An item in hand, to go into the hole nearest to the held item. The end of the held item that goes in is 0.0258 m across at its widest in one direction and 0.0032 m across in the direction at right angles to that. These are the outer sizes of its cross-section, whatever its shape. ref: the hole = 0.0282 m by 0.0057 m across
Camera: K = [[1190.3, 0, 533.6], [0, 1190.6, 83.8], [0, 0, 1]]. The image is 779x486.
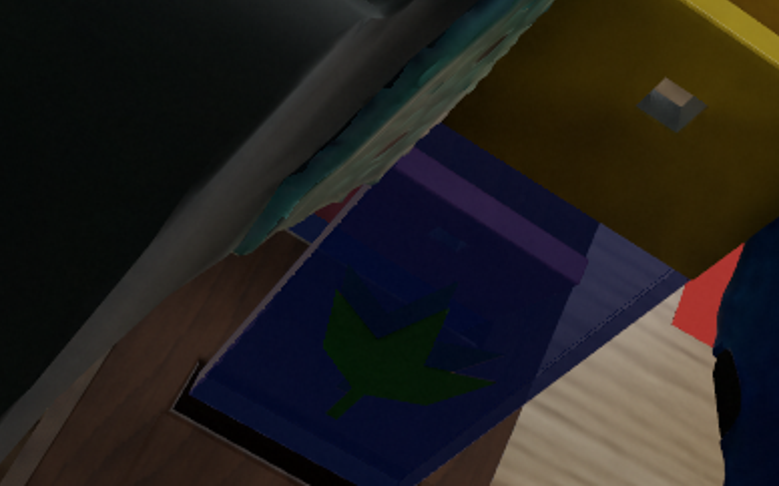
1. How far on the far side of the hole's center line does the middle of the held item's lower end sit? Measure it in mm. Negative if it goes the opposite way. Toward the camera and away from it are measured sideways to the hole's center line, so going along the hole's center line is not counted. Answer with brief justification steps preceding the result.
Leading end at (297, 439), hole at (297, 447)
Gap along the axis ≈ 1.8 mm
Pushed straight in, it lands at (292, 440)
Its miss has a component of 3.9 px nearer to the camera
Scale that way ≈ 8.93 px/mm
Offset = 3.9 / 8.93 = 0.4 mm
So: -0.4
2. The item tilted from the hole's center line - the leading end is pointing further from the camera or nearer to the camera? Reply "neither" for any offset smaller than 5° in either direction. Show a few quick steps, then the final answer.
Leading end at (297, 439)
50 mm back along its center line: (544, 211)
If it were straight, that would be at (491, 378)
The difference has a component of 112.3 px further from the camera
At about 11.07 px/mm, that's 112.3 / 11.07 = 10.1 mm
Its tail end leans asin(10.1 / 50) = 12° that way, so its leading end points nearer to the camera
So: Nearer
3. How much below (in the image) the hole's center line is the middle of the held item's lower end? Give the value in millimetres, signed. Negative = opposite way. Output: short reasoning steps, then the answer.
Leading end at (297, 439), hole at (297, 447)
Gap along the axis ≈ 1.8 mm
Pushed straight in, it lands at (292, 440)
Its miss has a component of 8.0 px toward the top of the picture
Scale that way ≈ 9.27 px/mm
Offset = 8.0 / 9.27 = 0.9 mm
So: -0.9
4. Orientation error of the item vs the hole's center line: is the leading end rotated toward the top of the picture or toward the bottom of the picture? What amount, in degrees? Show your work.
Leading end at (297, 439)
50 mm back along its center line: (544, 211)
If it were straight, that would be at (491, 378)
The difference has a component of 150.3 px toward the top of the picture
At about 12.75 px/mm, that's 150.3 / 12.75 = 11.8 mm
Its tail end leans asin(11.8 / 50) = 14° that way, so its leading end points toward the bottom of the picture
So: Down, 14°
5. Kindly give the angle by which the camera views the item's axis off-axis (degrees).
32°
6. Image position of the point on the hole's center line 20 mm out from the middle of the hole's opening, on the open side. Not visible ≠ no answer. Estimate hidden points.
(358, 429)
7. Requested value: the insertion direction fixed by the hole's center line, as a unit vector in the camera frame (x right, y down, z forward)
[-0.46, 0.34, 0.82]
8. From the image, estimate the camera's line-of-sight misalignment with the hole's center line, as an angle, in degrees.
17°
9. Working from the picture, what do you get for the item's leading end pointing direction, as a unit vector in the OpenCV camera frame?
[-0.54, 0.57, 0.62]
